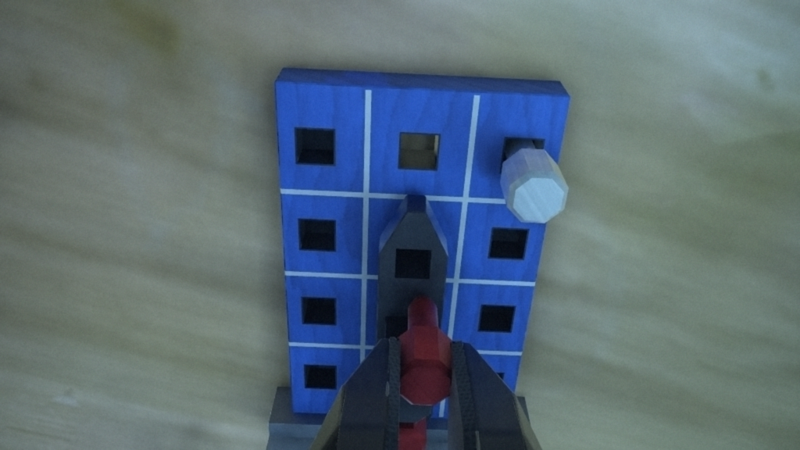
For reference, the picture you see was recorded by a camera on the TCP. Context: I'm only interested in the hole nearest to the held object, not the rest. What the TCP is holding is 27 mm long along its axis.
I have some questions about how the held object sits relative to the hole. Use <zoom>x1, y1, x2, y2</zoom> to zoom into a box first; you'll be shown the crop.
<zoom>350, 200, 550, 400</zoom>
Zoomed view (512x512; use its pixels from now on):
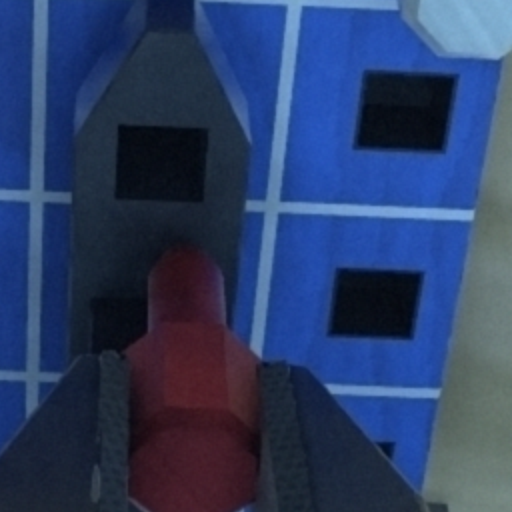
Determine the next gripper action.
Tilt the held object's back end 3° away from the viewer, pivoting on its leading end. Shift the held object 2 mm to the left and 9 mm toward the viewer. Then guide it straight in.
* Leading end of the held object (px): (184, 262)
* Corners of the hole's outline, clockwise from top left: (117, 123), (209, 127), (203, 203), (113, 199)
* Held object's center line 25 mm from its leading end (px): (191, 458)
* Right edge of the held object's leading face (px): (214, 262)
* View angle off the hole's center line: 34°
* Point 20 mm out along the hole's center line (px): (163, 316)
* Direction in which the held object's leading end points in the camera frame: [0.01, -0.46, 0.89]
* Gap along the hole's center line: 2 mm
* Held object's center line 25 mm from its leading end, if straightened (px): (191, 472)
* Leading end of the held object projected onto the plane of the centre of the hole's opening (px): (184, 252)
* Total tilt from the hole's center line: 3°
